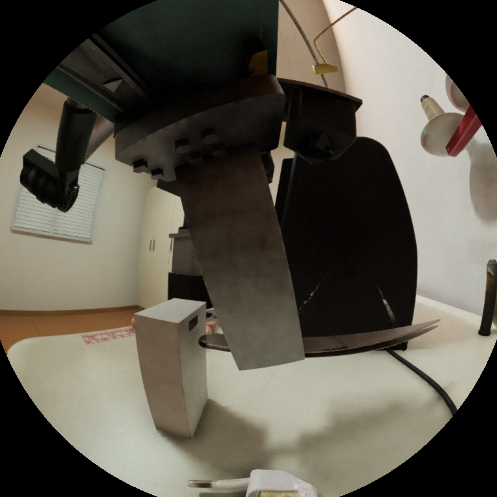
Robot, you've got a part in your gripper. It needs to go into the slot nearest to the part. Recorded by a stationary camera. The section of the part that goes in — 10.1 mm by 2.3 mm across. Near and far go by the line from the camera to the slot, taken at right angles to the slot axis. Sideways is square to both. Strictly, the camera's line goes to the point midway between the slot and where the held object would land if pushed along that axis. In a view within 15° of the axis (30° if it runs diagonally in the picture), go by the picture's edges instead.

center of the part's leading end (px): [198, 338]
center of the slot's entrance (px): [193, 322]
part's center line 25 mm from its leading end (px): [258, 345]
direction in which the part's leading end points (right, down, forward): [-1.00, -0.07, 0.04]
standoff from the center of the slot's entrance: 2.5 mm
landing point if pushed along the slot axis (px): [192, 337]
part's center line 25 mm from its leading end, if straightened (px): [258, 344]
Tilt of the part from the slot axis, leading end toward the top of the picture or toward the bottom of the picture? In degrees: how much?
up, 1 degree
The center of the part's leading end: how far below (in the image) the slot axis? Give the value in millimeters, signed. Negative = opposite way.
6.6
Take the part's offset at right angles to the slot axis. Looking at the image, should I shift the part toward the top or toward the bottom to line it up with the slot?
Shift it toward the top of the image.
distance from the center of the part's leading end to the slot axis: 6.8 mm
